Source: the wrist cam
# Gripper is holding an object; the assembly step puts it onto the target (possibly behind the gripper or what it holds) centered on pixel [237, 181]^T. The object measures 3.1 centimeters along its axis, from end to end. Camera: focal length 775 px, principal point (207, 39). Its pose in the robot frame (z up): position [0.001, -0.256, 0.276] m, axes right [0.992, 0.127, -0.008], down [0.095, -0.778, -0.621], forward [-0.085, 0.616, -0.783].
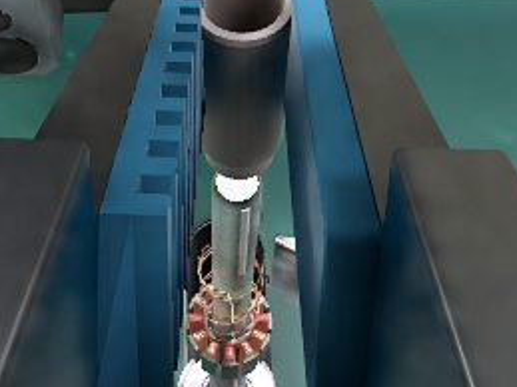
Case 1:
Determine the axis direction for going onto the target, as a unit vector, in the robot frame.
[0.00, 0.00, -1.00]
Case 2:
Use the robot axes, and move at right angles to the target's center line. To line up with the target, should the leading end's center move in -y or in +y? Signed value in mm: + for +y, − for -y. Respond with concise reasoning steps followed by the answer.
Move right ≈ -0.1 mm, along [1.00, 0.06, 0.00]
Move away from the camera ≈ 1.8 mm, along [-0.06, 1.00, 0.00]
y: -0.1 × 0.06 + 1.8 × 1.0 = 1.8 mm
Final answer: 1.8
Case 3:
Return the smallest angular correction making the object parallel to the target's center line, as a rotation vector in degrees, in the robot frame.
[-2, 1, 0]
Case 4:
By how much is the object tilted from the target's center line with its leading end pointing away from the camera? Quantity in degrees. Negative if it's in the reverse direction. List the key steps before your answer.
If it were straight, the object would be seen about 31° from end-on
It's seen about 29° from end-on
Its rear end leans 31 - 29 = 2° towards the camera, so its leading end points away from the camera
Final answer: 2
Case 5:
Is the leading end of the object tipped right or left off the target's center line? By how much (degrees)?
1° right
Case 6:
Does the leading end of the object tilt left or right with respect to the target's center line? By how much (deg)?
1° right
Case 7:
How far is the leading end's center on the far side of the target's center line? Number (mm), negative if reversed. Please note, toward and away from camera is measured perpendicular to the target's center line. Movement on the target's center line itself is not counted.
-1.8
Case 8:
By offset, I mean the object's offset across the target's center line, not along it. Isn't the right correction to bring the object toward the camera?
No
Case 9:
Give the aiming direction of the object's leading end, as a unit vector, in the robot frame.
[0.01, 0.03, -1.00]
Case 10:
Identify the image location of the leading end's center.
(239, 148)
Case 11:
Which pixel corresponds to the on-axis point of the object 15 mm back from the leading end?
(240, 85)
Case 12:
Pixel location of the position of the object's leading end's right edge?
(275, 149)
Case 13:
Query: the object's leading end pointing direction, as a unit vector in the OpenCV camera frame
[0.02, 0.60, 0.80]
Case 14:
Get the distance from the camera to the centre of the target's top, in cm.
11.5 cm
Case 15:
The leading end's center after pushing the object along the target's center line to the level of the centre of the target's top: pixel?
(237, 192)
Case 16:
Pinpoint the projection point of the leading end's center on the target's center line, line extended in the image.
(239, 136)
